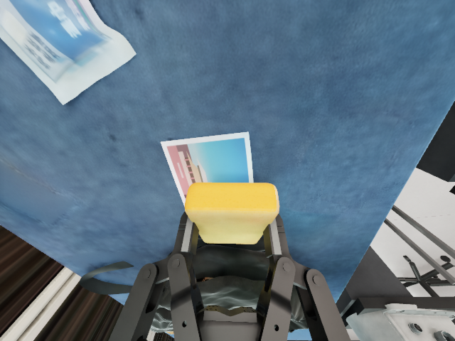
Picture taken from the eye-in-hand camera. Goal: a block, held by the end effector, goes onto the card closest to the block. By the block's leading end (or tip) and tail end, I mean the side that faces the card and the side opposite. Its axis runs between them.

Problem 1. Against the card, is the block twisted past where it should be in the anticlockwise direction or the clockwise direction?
clockwise
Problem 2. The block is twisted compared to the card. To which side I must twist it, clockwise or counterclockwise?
Counterclockwise
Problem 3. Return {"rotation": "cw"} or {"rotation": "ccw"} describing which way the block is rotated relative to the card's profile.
{"rotation": "cw"}
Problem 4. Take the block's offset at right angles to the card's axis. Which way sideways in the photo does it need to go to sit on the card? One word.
left
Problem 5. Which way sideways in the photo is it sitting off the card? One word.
right
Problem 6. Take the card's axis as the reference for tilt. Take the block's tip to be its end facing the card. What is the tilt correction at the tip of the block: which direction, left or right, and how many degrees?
Right, 2°
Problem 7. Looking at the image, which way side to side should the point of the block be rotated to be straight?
Right
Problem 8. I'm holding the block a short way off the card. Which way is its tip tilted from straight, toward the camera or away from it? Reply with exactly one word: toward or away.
toward
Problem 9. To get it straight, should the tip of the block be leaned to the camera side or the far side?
Lean it 21° to the far side.
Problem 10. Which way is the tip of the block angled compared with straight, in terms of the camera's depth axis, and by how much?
Toward the camera, 21°
